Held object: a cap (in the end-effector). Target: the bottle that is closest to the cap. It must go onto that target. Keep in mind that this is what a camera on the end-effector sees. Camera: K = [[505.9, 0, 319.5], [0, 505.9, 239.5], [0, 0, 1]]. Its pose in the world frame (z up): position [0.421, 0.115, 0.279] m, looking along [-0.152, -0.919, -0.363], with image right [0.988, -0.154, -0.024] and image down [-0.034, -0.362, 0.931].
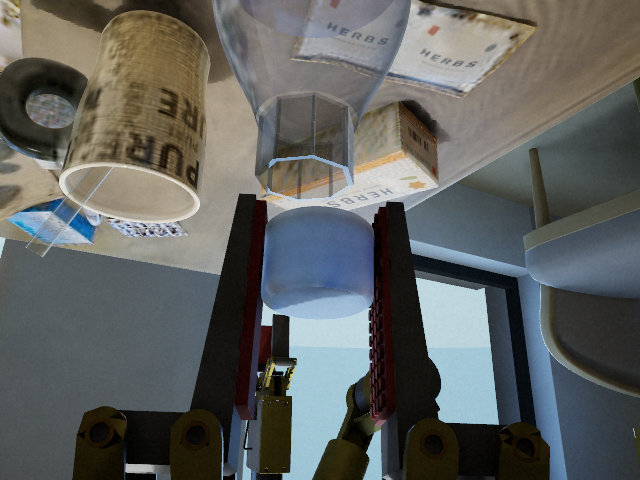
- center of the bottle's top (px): [304, 180]
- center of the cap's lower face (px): [319, 231]
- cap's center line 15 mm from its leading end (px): [317, 279]
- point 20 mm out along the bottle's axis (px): [302, 250]
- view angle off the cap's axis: 62°
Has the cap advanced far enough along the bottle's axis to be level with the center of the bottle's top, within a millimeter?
no
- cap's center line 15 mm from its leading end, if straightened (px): [318, 280]
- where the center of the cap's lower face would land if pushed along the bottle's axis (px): [319, 208]
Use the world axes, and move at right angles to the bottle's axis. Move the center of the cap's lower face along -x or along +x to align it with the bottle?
-x
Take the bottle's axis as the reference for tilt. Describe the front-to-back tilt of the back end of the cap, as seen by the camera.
Leaning toward the camera
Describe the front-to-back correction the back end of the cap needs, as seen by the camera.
Leaning away from the camera
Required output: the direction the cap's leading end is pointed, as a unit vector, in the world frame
[-0.01, -0.09, -1.00]
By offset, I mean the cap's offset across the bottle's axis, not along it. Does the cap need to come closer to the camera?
Yes.
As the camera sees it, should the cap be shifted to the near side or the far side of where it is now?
the near side
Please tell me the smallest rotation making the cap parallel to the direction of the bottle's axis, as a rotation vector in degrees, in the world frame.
[5, -1, 0]
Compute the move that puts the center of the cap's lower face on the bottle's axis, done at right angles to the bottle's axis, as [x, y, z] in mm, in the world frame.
[-1.3, 17.8, 0.0]
